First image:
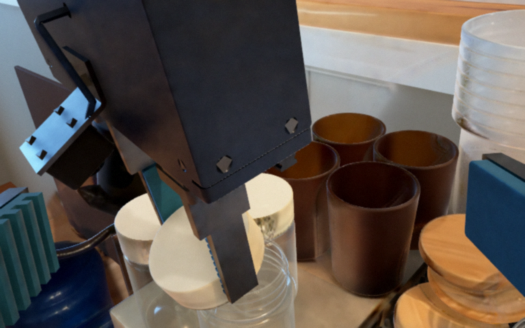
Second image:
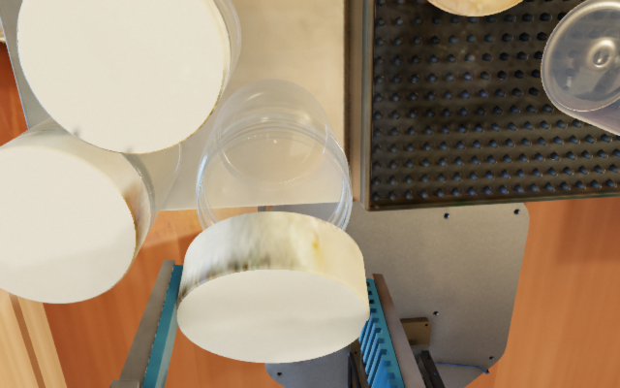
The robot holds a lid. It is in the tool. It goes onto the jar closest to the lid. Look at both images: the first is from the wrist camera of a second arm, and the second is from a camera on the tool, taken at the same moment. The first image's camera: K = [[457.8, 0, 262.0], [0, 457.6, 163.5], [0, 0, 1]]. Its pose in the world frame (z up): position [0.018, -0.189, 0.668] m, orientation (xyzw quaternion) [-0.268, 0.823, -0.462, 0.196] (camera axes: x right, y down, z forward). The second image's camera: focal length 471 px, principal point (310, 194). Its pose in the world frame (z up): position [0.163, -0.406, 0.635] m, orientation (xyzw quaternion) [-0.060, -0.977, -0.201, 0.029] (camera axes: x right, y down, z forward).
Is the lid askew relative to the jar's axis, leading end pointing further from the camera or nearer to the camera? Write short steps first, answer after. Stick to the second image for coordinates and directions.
If it were straight, the lid would be seen about 32° from end-on
It's seen about 56° from end-on
Its tail end leans 56 - 32 = 24° further from the camera, so its leading end points nearer to the camera
=> nearer

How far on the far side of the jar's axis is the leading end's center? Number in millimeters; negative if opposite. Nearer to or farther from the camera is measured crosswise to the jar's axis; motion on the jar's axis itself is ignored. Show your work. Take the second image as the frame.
The second image: leading end at (275, 268), jar at (275, 207)
The first image: leading end at (214, 258), jar at (239, 262)
Let g be the gap along the axis, d the offset away from the second image's camera, and s the offset to the right in the second image
s ≈ -0.7 mm
In the second image it looks 21.2 mm out along the axis: 0.42 g + 0.91 d = 21.2
In the first image it looks 3.8 mm out along the axis: 0.75 g - 0.4 d - 0.53 s = 3.8
Solving: g = 13.6 mm, d = 17.0 mm
=> 17.0
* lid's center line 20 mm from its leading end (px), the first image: (197, 240)
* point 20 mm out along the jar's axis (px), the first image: (236, 236)
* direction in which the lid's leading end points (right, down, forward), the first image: [0.38, 0.64, 0.66]
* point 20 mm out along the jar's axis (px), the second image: (276, 233)
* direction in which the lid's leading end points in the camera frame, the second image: [-0.03, -0.73, 0.68]
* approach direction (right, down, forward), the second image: [-0.08, -0.39, 0.92]
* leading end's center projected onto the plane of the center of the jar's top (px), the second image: (274, 249)
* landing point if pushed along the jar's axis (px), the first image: (217, 276)
